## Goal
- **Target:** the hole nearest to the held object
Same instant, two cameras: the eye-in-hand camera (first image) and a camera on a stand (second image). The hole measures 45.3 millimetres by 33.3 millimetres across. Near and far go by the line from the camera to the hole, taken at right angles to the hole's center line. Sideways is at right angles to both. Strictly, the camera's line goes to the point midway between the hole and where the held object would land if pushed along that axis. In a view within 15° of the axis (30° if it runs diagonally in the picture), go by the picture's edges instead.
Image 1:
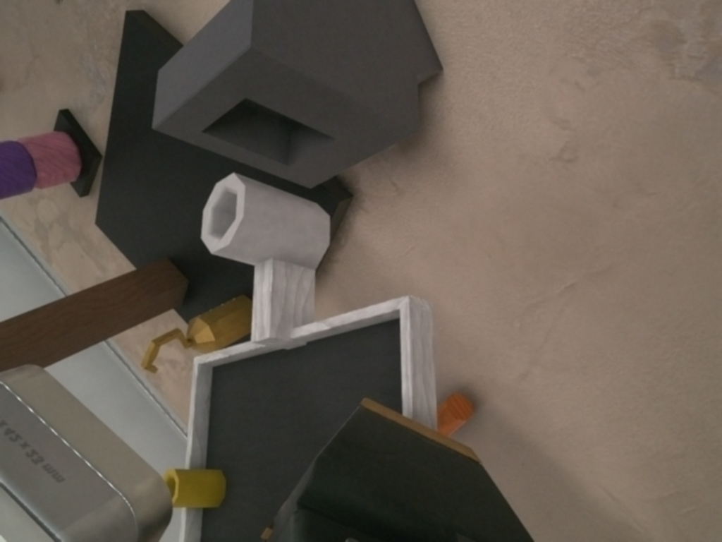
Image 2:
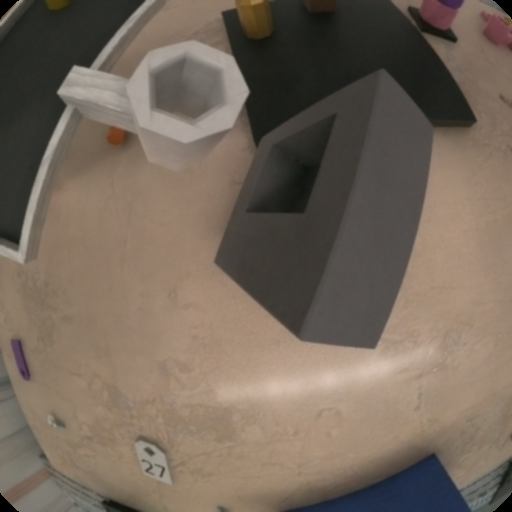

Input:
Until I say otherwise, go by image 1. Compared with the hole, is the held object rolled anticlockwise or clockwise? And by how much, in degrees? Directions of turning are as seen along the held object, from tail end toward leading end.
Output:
0.5 deg clockwise

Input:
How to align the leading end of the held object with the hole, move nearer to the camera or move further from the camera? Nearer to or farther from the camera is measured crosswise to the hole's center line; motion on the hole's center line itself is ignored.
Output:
Nearer

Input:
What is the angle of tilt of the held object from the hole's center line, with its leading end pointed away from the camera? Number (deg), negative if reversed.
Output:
0.4
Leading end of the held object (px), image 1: [268, 193]
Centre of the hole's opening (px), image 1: [269, 135]
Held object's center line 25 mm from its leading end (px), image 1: [265, 250]
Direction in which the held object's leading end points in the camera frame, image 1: [0.00, -0.95, 0.33]
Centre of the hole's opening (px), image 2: [283, 169]
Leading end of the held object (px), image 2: [221, 132]
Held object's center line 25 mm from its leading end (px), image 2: [154, 105]
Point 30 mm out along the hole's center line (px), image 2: [205, 131]
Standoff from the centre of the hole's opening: 24.6 mm
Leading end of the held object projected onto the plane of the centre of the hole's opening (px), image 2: [282, 162]
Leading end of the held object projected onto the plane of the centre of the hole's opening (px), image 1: [270, 141]

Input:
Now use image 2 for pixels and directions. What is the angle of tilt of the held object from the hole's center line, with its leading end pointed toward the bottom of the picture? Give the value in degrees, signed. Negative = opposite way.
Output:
-0.2

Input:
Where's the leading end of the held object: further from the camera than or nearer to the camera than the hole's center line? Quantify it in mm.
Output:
4.2 mm further

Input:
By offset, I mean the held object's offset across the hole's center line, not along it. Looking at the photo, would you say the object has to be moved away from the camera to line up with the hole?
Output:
No

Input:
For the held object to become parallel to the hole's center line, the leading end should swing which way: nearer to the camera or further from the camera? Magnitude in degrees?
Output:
0.4 deg nearer
